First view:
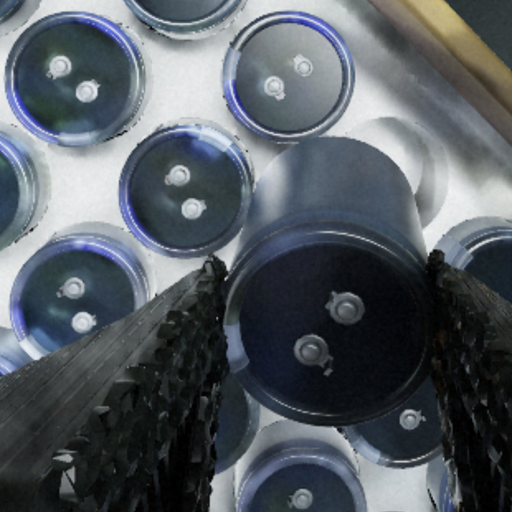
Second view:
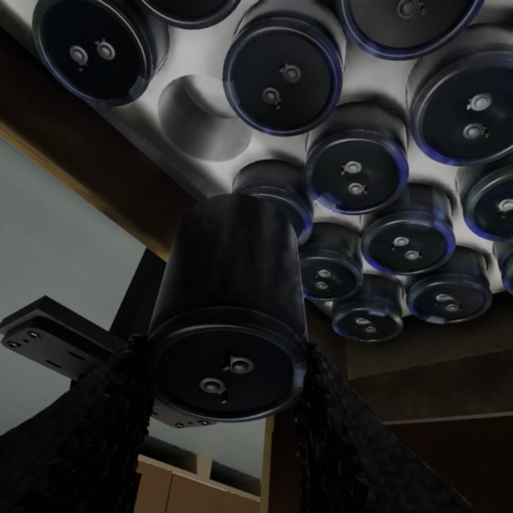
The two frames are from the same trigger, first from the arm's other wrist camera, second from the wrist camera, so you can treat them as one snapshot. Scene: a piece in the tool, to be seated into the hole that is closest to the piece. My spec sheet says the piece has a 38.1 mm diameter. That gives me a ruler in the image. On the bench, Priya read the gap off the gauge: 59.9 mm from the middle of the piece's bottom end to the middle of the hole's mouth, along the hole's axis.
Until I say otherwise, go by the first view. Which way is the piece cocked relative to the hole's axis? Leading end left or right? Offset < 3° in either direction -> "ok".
right
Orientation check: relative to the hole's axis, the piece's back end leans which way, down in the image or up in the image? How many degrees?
13° down
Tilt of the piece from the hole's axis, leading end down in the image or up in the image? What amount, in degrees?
13° up
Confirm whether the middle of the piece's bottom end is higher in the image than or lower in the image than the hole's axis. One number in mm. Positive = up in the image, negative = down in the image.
1
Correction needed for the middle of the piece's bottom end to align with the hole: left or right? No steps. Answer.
right
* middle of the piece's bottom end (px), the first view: (332, 212)
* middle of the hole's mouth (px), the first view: (388, 179)
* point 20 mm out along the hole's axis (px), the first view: (402, 189)
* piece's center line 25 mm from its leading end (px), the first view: (330, 263)
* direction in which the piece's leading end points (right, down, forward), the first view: [0.06, -0.24, 0.97]
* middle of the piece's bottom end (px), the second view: (236, 244)
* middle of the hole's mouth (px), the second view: (204, 122)
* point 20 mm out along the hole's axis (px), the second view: (191, 152)
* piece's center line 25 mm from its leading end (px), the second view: (231, 300)
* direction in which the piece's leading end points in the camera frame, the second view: [0.01, -0.62, 0.78]
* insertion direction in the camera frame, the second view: [0.17, -0.76, 0.63]
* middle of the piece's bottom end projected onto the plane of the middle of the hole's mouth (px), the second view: (265, 134)
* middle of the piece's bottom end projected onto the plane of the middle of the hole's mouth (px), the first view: (307, 177)
